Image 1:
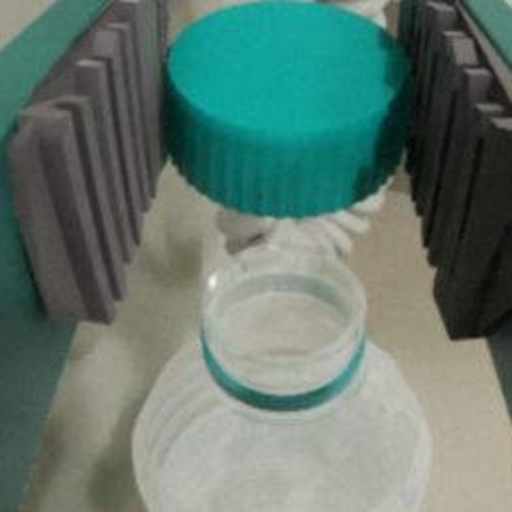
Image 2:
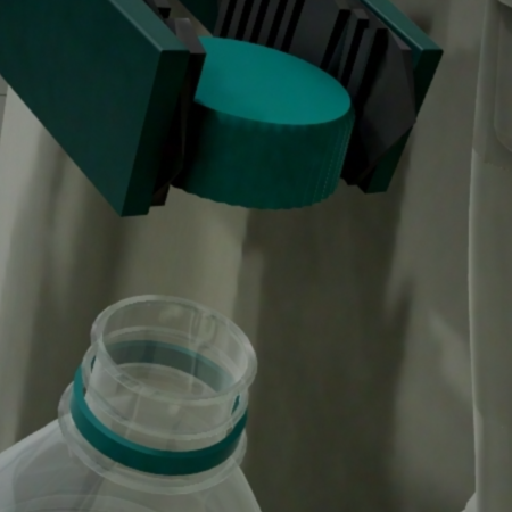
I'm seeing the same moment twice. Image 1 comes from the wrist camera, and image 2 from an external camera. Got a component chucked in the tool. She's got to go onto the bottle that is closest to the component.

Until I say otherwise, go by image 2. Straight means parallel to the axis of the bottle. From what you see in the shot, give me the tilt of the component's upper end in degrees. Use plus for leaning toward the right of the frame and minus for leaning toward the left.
-3°

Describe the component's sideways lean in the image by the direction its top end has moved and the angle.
Left, 3°

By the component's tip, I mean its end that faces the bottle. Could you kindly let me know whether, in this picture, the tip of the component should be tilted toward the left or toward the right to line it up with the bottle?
The tip should be tilted toward the left.

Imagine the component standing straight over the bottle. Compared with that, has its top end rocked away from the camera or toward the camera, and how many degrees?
Away from the camera, 3 degrees.

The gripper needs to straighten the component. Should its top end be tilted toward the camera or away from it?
toward

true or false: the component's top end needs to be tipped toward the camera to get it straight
true
